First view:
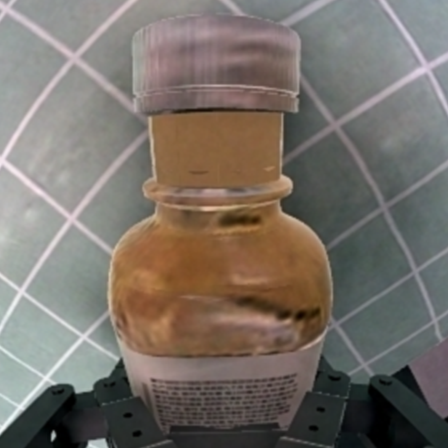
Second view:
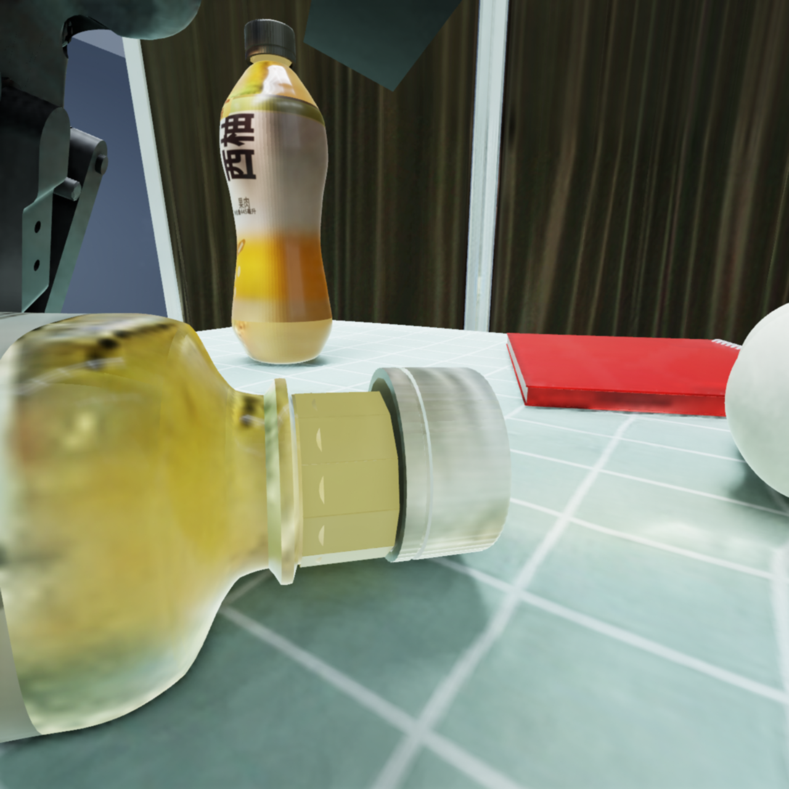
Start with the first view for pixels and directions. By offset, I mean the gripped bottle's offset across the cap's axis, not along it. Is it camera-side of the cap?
No.
